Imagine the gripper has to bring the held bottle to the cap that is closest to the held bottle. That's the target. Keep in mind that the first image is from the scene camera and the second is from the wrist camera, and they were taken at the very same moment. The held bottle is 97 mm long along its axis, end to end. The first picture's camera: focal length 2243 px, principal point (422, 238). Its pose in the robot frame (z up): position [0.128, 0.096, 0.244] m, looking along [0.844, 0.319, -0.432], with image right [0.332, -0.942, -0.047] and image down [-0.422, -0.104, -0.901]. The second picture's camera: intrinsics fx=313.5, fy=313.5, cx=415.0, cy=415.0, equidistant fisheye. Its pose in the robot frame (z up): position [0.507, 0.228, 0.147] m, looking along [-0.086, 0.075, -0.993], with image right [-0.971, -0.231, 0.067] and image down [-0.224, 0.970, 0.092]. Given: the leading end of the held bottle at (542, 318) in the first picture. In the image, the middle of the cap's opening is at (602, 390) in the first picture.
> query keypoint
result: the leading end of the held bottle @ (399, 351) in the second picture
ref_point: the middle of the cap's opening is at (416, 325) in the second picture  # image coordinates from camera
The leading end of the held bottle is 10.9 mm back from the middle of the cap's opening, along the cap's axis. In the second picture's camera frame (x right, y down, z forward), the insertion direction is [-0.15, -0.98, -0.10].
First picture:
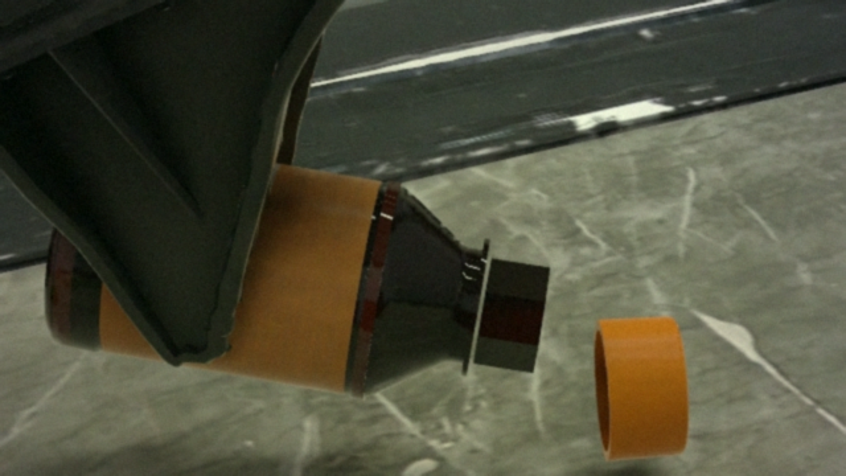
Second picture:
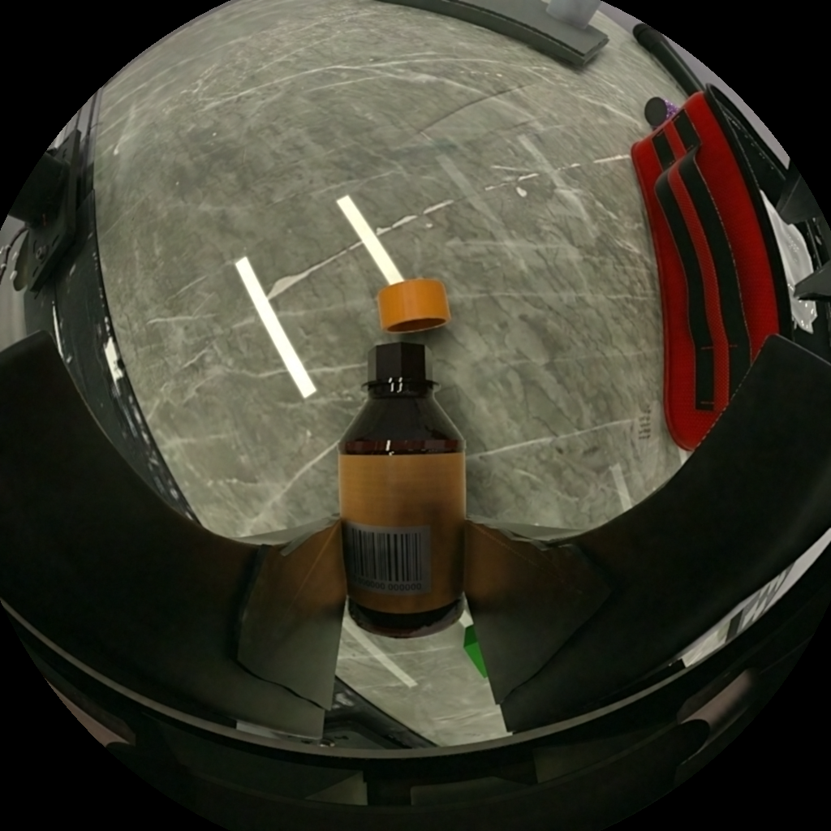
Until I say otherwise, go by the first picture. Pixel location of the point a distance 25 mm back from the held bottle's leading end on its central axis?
(419, 296)
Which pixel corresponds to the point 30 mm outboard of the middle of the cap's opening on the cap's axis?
(452, 400)
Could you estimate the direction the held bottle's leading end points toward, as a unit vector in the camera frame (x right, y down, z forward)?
[0.98, 0.17, -0.02]
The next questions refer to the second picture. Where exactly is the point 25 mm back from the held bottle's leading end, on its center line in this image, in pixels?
(400, 420)
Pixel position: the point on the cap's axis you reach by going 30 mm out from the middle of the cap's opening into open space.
(427, 398)
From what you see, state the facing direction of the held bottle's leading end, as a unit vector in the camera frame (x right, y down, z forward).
[-0.02, -0.99, 0.10]
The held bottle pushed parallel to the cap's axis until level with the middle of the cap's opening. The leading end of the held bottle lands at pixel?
(395, 322)
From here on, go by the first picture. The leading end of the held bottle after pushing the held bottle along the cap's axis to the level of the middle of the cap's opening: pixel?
(596, 315)
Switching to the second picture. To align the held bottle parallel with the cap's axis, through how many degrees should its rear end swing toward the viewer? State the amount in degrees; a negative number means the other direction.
-12
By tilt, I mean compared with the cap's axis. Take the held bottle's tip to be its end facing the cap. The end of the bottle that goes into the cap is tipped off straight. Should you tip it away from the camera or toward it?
toward
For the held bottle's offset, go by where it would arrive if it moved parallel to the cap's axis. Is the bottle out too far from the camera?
No
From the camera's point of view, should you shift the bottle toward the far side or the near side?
The far side
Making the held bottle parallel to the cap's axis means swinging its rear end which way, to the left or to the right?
Right
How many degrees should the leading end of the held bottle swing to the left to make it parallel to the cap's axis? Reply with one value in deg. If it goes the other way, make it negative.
7
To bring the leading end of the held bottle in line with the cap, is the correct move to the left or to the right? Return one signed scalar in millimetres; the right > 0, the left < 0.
8
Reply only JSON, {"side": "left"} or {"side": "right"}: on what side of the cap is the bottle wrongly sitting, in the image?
{"side": "left"}
